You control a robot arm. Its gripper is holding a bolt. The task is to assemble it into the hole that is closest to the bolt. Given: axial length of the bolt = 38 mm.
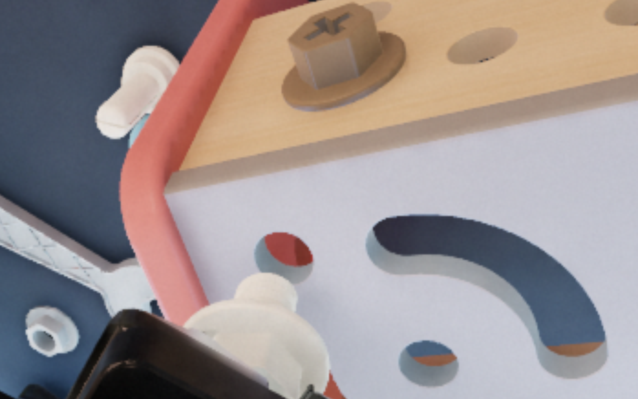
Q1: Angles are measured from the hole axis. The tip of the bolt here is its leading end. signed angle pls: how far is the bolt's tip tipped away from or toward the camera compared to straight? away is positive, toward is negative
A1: +3°

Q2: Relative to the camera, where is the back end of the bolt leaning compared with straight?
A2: Toward the camera
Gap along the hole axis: 18 mm
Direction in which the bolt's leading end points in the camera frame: [0.16, -0.67, 0.72]
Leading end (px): (269, 292)
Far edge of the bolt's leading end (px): (259, 312)
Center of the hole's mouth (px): (283, 259)

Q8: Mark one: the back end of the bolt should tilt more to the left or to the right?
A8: left

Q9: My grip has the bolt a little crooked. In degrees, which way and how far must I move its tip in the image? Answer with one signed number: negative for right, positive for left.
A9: -8°

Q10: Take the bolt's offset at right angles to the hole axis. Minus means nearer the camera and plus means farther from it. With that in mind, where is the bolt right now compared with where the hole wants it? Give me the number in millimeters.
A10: -3 mm

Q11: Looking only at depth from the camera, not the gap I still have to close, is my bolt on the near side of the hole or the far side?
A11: It's on the near side.
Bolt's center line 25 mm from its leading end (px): (254, 361)
